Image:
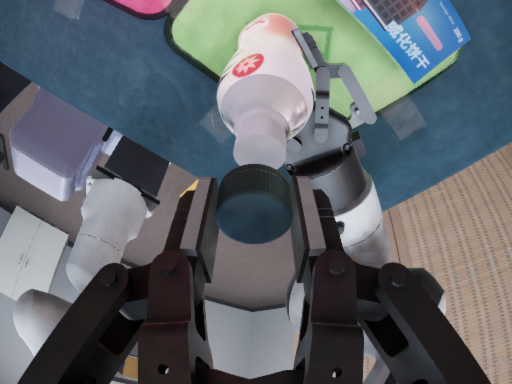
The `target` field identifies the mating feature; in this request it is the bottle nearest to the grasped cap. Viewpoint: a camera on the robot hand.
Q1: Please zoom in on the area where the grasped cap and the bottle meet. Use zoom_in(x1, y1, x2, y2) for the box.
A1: zoom_in(160, 80, 330, 250)
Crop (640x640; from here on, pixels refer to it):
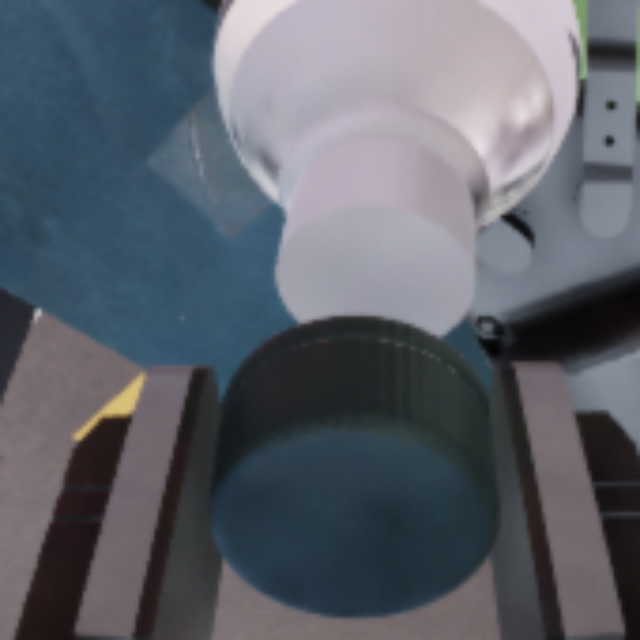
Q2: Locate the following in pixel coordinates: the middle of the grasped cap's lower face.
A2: (356, 425)
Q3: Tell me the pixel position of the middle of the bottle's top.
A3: (374, 284)
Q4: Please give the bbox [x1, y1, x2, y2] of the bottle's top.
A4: [276, 206, 474, 351]
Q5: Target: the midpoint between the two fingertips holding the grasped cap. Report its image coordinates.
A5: (354, 465)
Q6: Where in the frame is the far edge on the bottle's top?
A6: (368, 351)
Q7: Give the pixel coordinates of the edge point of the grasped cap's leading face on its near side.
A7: (365, 312)
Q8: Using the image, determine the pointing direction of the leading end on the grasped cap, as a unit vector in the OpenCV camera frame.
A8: [0.01, -0.64, 0.77]
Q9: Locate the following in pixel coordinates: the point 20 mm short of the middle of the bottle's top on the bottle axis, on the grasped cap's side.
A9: (363, 399)
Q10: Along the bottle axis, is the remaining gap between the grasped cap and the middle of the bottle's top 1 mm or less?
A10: No
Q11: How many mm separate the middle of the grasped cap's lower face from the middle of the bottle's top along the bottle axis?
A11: 25 mm
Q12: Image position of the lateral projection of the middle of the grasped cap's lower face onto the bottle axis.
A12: (360, 429)
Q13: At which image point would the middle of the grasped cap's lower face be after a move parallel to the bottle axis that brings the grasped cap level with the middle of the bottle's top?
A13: (370, 280)
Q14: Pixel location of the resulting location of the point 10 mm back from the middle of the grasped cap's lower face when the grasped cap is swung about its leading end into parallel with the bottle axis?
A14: (348, 496)
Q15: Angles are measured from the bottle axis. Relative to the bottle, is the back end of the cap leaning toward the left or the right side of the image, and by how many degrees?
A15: Toward the right side, 3 degrees
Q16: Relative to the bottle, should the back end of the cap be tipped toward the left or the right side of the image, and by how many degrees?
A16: Toward the left side, 3 degrees
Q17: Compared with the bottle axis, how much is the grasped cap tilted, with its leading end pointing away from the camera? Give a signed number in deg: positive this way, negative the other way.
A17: 13
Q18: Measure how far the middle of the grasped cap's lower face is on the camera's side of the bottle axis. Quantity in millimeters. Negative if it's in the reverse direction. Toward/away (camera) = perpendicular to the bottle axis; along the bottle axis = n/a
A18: 1
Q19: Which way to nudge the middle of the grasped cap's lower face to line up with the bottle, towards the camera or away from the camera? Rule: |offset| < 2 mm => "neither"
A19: neither
